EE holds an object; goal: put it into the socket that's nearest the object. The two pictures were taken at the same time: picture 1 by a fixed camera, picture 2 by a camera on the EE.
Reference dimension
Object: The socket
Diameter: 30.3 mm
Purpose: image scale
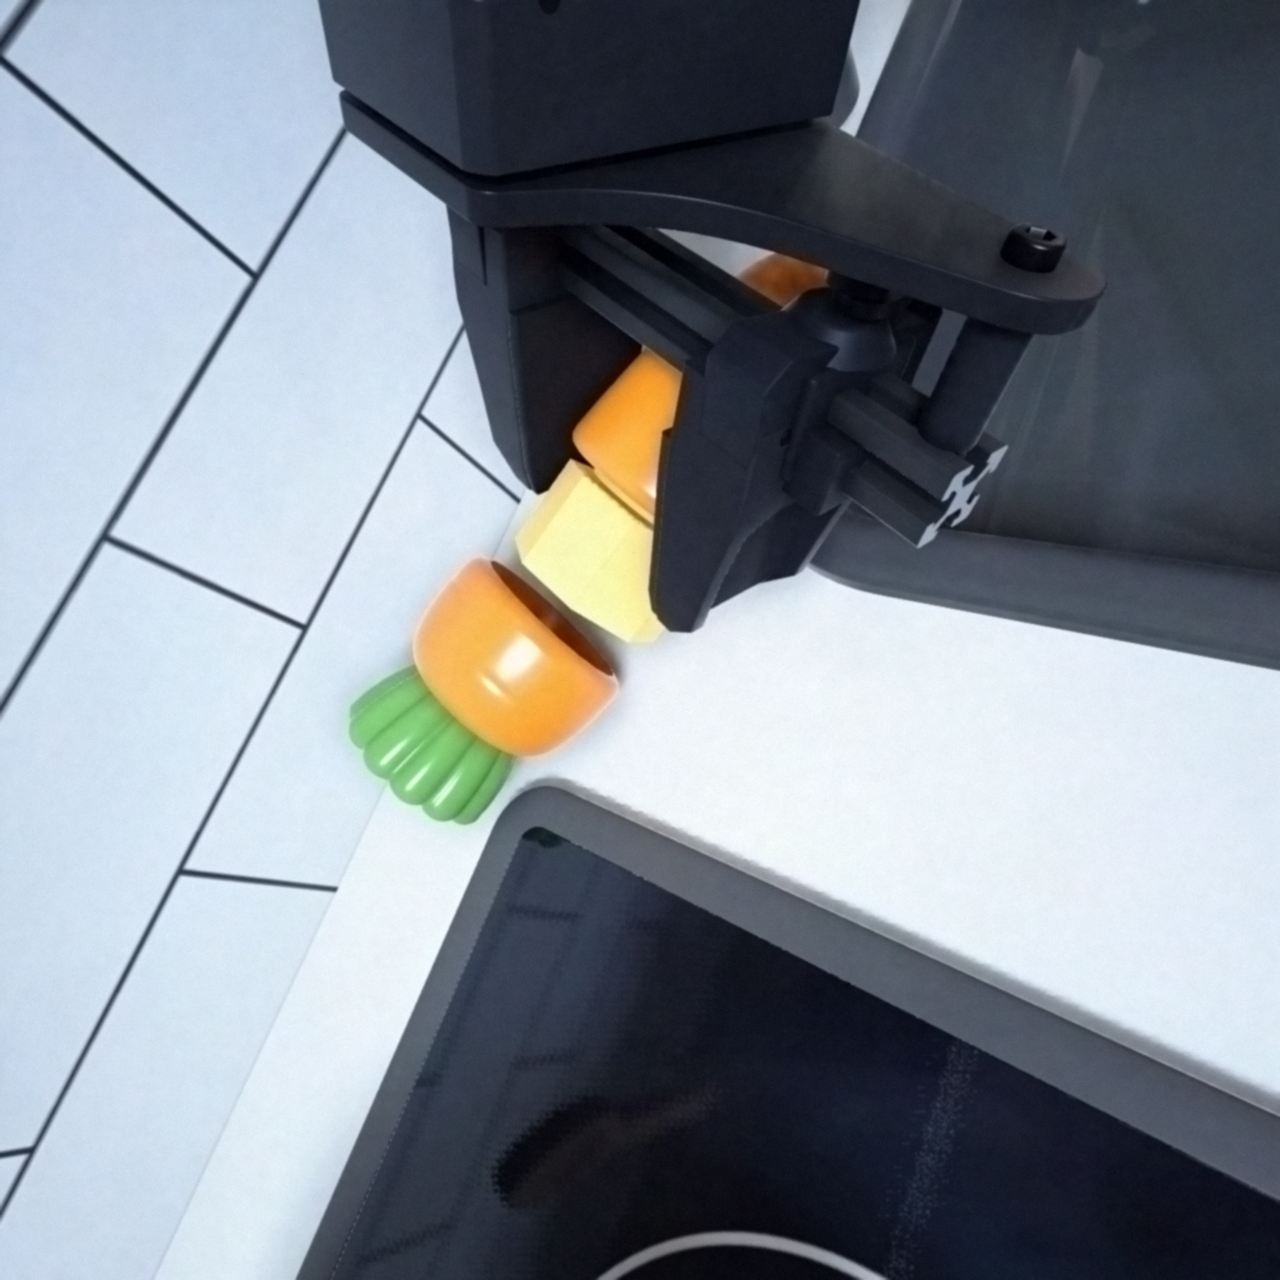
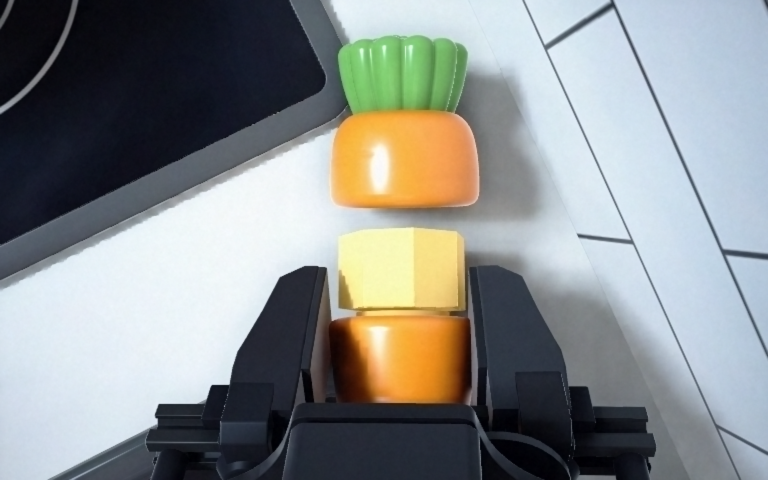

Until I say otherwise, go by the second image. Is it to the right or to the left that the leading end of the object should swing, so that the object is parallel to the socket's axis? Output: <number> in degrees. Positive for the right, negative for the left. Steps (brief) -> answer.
Leading end at (402,237)
30 mm back along its center line: (402,359)
If it were straight, that would be at (403,356)
The difference has a component of 0.8 px to the left
At about 4.05 px/mm, that's 0.8 / 4.05 = 0.2 mm
Its back end leans asin(0.2 / 30) = 0° that way
=> 0
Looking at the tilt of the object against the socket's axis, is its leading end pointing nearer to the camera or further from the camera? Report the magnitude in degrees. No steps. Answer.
further, 12°
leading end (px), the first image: (584,590)
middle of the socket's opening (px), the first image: (553,618)
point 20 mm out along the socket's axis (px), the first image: (628,540)
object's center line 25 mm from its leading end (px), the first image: (667,480)
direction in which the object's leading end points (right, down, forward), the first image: [-0.60, 0.76, 0.24]
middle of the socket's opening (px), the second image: (404,206)
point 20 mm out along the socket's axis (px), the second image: (405,286)
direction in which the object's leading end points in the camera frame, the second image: [0.00, -0.99, 0.14]
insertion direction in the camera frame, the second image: [-0.02, -1.00, -0.07]
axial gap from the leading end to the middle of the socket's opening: 7.8 mm
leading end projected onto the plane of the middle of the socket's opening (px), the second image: (401,206)
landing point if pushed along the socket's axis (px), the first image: (555,621)
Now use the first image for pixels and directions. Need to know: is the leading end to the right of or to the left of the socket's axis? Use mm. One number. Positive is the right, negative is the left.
0.6
